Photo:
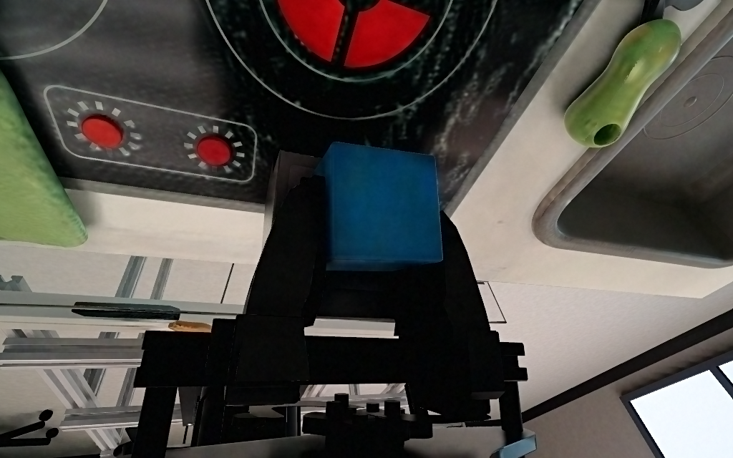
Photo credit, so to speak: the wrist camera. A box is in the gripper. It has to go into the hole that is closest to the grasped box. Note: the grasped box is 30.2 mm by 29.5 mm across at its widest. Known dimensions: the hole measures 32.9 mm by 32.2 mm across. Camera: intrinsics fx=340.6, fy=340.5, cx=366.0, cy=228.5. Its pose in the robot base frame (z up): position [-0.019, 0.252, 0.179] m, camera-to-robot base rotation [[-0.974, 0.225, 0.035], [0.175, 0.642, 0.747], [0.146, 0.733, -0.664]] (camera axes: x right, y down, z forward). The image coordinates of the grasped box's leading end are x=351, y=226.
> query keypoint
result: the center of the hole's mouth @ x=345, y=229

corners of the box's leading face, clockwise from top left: x=306, y=180, x=391, y=188, x=394, y=271, x=306, y=271
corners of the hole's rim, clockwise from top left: x=300, y=176, x=390, y=192, x=388, y=280, x=291, y=273
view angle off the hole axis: 21°
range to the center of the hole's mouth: 11.5 cm
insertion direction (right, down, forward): [-0.36, 0.21, 0.91]
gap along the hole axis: 2 mm
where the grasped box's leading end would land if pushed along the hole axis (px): x=349, y=228
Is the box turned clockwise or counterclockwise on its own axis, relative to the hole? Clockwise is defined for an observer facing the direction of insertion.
counterclockwise
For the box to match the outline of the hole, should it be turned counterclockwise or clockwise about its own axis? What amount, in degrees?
4° clockwise
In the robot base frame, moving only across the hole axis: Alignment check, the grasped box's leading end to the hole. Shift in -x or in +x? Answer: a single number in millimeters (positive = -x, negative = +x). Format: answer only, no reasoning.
-2
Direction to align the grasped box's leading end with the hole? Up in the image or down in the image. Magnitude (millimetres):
1 mm down
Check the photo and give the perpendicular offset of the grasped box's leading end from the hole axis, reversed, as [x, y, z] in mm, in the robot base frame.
[1.5, -0.5, 0.5]
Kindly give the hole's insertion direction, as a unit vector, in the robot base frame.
[0.43, 0.75, -0.51]
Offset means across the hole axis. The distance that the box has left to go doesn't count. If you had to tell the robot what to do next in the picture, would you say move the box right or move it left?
I'd say move it left.
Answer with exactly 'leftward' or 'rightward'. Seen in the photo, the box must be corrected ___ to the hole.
leftward
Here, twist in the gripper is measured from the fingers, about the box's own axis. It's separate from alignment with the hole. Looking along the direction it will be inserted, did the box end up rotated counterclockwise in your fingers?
Yes
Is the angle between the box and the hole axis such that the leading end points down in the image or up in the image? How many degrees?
0°
